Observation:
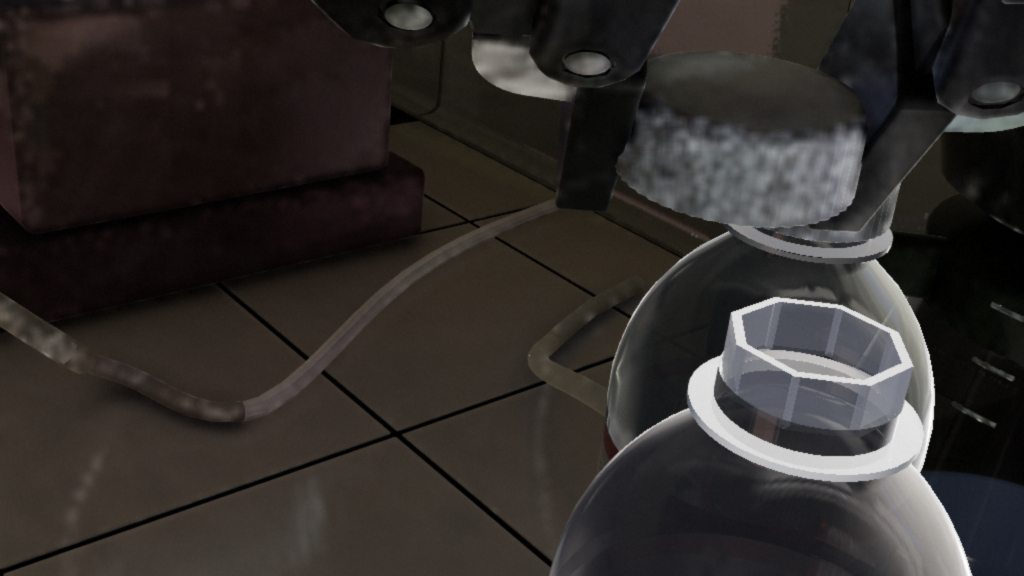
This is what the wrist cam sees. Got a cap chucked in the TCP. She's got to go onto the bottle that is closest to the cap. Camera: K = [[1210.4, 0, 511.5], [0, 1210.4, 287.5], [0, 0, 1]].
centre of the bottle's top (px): (819, 337)
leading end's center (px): (731, 174)
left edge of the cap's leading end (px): (614, 152)
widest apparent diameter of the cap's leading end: 244 px
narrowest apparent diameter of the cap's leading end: 95 px
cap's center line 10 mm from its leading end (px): (746, 98)
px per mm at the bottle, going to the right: 7.7
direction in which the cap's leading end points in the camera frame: [-0.08, 0.87, 0.49]
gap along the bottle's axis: 22.1 mm
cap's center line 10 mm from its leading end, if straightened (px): (746, 97)
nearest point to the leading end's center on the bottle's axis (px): (855, 183)
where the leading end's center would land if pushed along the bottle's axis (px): (703, 330)
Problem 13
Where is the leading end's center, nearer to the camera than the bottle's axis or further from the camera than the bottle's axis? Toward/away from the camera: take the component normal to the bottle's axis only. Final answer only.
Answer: nearer
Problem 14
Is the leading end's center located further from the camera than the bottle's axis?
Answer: no
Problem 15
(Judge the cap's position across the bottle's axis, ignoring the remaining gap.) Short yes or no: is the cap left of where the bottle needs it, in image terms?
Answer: Yes
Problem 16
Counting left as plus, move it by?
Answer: -15.0 mm
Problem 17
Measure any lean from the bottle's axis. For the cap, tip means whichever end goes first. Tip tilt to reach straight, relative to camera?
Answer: 3° toward the camera.
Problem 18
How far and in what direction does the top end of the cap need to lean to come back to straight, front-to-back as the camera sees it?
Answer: 3° away from the camera
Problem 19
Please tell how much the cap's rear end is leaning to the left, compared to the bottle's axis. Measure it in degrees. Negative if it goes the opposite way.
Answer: 0
